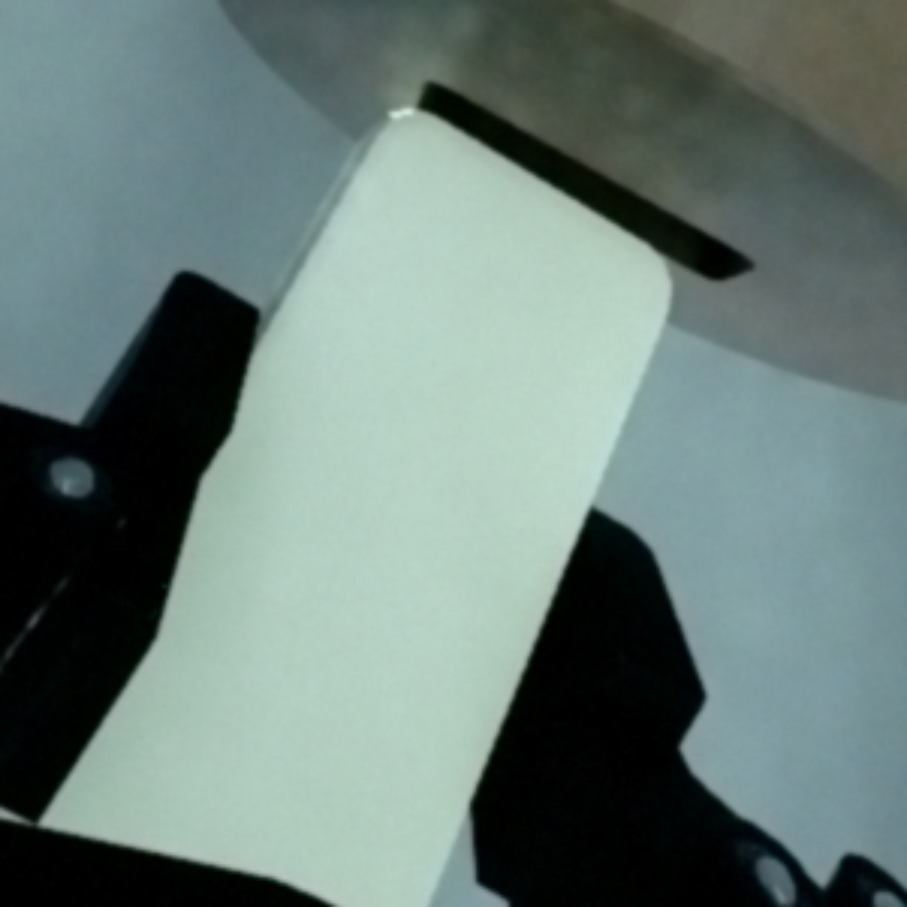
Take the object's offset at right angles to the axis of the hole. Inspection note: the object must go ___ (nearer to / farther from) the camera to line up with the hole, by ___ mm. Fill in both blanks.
Nearer to, 5 mm
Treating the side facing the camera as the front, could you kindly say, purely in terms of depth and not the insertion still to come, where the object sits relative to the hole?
Behind it
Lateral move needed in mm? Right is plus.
4 mm
